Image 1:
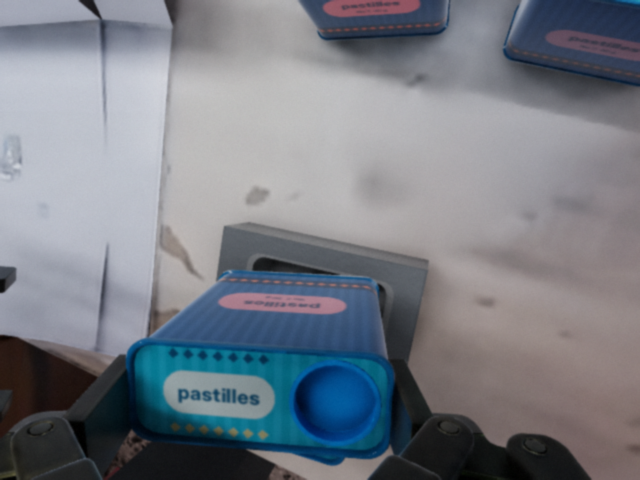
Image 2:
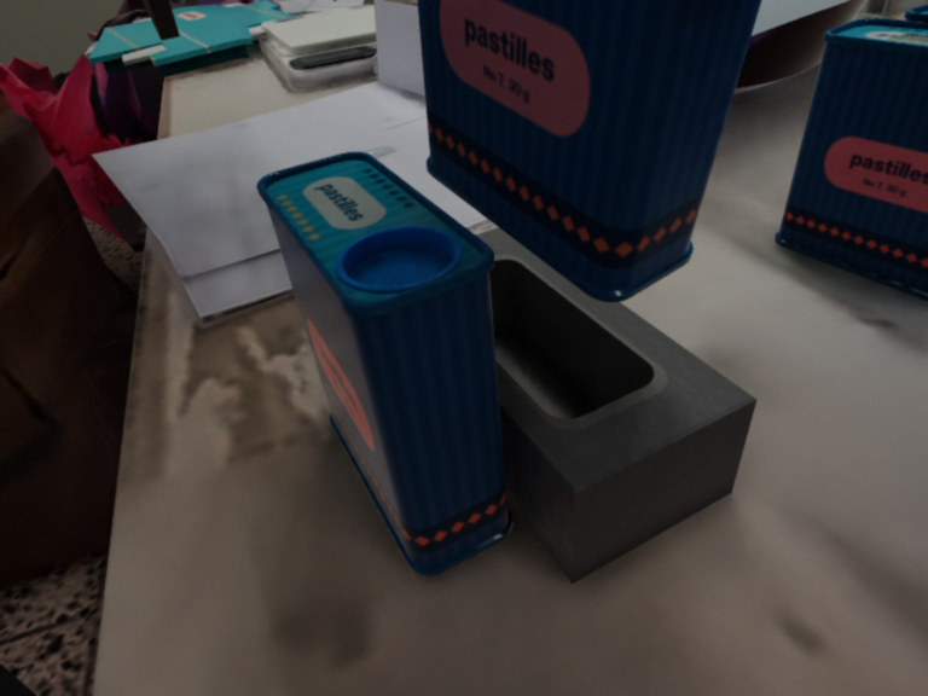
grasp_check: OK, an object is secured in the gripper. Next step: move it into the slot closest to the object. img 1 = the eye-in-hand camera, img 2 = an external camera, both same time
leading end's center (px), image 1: (297, 305)
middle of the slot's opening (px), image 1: (314, 298)
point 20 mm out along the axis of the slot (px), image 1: (304, 306)
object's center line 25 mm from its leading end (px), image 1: (290, 322)
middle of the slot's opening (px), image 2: (530, 325)
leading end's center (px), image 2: (547, 206)
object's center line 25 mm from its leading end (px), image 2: (553, 124)
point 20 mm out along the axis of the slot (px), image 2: (528, 272)
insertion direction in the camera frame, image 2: [0.09, 0.78, 0.61]
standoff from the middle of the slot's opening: 3.98 cm
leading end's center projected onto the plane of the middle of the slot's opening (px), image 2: (548, 320)
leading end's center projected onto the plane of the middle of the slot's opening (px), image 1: (317, 288)
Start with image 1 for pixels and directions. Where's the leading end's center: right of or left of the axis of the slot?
right
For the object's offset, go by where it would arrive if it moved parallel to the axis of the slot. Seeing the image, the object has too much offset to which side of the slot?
The right
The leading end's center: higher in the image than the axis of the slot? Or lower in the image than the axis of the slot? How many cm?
0.60 cm higher
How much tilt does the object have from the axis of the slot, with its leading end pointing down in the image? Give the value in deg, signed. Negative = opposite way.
-3
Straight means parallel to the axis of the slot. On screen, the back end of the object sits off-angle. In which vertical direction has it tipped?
Down
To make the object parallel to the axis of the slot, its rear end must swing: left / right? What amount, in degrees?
10 degrees left
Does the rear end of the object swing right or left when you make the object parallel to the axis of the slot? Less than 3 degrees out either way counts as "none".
left
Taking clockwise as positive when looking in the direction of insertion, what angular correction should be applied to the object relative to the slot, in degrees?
8°
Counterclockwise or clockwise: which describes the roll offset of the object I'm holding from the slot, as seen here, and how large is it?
Counterclockwise, 8°.
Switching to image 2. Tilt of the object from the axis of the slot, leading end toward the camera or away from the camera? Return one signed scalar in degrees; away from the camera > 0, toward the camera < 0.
9
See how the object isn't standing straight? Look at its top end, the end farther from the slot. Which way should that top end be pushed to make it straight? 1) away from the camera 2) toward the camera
1
